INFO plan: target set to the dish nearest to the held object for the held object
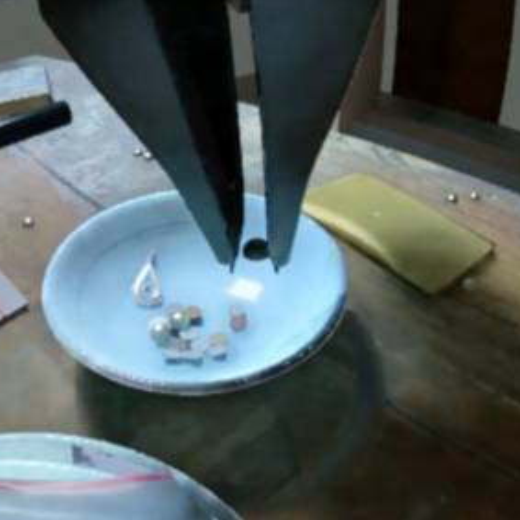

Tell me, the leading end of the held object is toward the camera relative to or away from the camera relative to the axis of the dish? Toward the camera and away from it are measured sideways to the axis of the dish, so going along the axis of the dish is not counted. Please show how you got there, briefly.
Leading end at [257, 252], dish at [194, 262]
Gap along the axis ≈ 9.4 mm
Pushed straight in, it lands at [255, 278]
Its miss has a component of 17.0 px toward the camera
Scale that way ≈ 2.19 px/mm
Offset = 17.0 / 2.19 = 7.8 mm
=> toward
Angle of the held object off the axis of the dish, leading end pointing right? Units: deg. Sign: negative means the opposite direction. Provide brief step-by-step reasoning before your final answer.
Leading end at [257, 252]
10 mm back along its center line: [254, 221]
If it were straight, that would be at [258, 220]
The difference has a component of 3.8 px left
At about 3.9 px/mm, that's 3.8 / 3.9 = 1.0 mm
Its tail end leans asin(1.0 / 10) = 6° that way, so its leading end points right
=> 6
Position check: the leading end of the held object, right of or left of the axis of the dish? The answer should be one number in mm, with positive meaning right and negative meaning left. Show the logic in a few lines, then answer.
Leading end at [257, 252], dish at [194, 262]
Gap along the axis ≈ 9.4 mm
Pushed straight in, it lands at [255, 278]
Its miss has a component of 61.2 px right
Scale that way ≈ 3.47 px/mm
Offset = 61.2 / 3.47 = 17.6 mm
=> 17.6
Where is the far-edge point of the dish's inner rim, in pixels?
[201, 192]
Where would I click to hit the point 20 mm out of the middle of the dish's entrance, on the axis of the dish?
[191, 203]
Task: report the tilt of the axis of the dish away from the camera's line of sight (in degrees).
52
